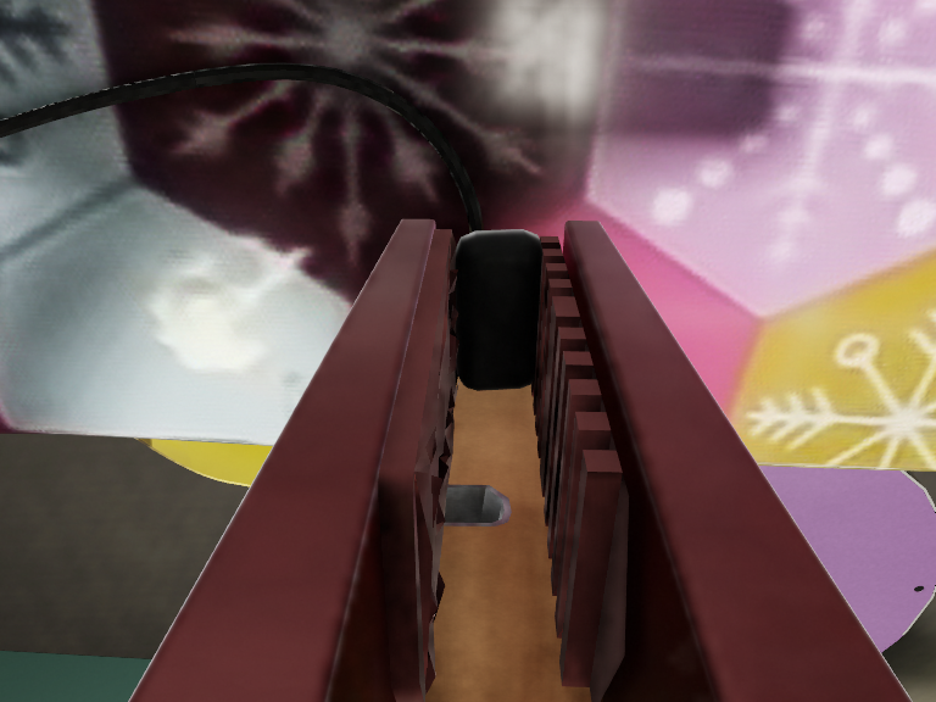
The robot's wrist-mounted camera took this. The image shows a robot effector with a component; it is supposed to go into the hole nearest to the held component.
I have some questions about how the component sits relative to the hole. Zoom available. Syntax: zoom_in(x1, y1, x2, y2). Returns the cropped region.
zoom_in(140, 182, 660, 702)
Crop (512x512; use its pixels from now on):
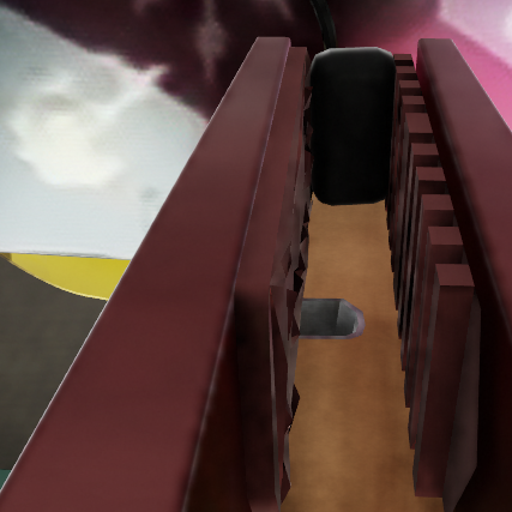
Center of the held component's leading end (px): (350, 198)
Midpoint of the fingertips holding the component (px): (351, 127)
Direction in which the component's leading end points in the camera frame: [0.00, 0.85, 0.52]
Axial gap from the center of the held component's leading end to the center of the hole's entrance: 21 mm
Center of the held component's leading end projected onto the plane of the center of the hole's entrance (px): (332, 318)
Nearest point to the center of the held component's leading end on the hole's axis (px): (337, 197)

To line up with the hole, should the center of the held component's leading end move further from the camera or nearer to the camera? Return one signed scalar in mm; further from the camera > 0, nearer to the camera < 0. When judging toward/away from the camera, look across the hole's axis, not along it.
0
